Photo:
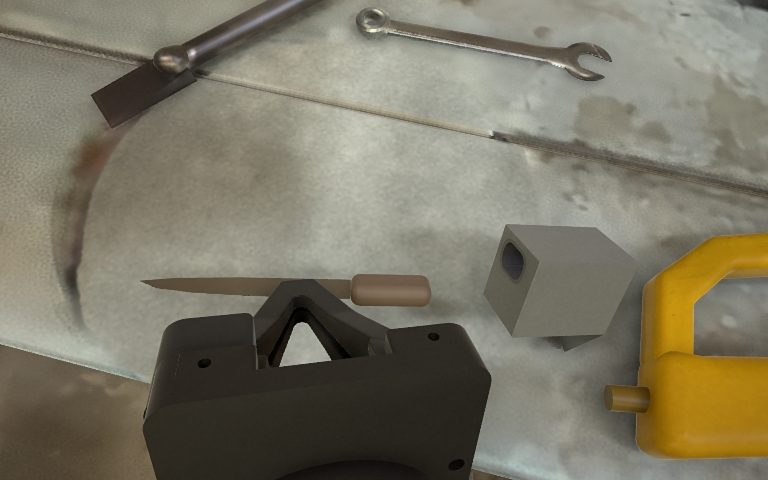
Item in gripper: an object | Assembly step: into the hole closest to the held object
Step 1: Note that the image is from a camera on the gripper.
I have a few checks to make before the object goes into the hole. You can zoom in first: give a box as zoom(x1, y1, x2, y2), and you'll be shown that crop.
zoom(230, 150, 560, 480)
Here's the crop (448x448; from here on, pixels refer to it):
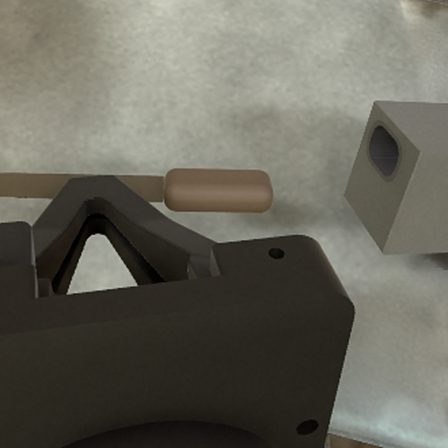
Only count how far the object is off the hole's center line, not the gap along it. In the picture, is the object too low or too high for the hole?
It's too low in the picture.
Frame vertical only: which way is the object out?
Toward the bottom
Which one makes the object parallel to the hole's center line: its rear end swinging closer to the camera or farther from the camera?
closer
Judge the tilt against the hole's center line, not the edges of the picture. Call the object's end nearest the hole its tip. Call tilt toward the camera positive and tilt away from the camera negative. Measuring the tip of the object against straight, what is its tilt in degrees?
+13°
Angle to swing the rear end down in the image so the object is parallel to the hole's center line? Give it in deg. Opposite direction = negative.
1
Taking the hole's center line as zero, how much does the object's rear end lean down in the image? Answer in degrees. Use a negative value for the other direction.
-1
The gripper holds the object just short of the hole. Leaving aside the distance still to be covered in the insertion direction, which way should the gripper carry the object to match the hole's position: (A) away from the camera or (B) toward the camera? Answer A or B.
B
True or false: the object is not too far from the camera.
False
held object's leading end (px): [272, 191]
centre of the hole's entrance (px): [383, 150]
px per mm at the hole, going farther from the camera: 1.8
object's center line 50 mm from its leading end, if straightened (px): [107, 192]
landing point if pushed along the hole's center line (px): [357, 190]
